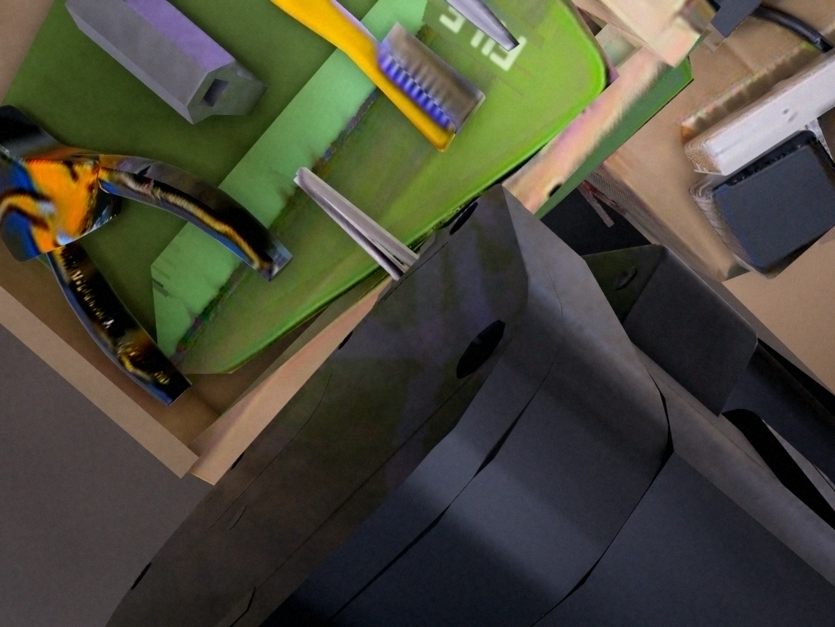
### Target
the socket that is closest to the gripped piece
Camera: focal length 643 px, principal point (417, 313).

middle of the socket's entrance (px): (213, 93)
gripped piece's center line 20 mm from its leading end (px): (356, 222)
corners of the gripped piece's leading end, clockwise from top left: (299, 166), (306, 167), (297, 178), (291, 178)
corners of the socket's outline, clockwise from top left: (215, 78), (229, 81), (212, 106), (198, 104)
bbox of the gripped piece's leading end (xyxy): [291, 166, 306, 178]
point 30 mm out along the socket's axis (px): (297, 163)
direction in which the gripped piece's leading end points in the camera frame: [-0.76, -0.65, -0.05]
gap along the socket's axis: 34.4 mm
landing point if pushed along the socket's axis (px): (198, 87)
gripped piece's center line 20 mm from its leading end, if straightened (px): (356, 221)
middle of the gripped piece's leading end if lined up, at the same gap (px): (309, 173)

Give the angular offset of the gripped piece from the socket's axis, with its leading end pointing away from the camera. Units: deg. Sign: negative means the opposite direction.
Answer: -1

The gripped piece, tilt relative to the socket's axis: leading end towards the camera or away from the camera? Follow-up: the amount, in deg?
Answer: 1° towards

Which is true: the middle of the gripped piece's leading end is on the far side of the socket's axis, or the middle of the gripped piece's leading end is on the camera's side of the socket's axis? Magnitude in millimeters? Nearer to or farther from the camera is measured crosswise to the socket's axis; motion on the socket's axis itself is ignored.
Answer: 9.6 mm to the camera's side

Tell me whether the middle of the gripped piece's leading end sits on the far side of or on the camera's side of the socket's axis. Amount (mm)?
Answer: 9.6 mm to the camera's side
